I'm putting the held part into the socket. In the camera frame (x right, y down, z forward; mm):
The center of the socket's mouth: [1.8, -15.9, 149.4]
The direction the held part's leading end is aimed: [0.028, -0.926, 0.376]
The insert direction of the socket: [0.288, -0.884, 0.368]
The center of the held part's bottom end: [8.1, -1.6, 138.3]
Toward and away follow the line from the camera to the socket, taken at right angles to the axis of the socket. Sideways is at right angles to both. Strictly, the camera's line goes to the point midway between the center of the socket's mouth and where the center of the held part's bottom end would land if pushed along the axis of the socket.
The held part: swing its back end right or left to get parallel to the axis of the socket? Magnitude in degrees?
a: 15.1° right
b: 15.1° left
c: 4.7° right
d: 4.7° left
b
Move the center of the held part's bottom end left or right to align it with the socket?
Left
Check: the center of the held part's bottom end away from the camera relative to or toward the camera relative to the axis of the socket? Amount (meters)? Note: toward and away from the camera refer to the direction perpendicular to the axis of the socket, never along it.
Toward, 0.0058 m
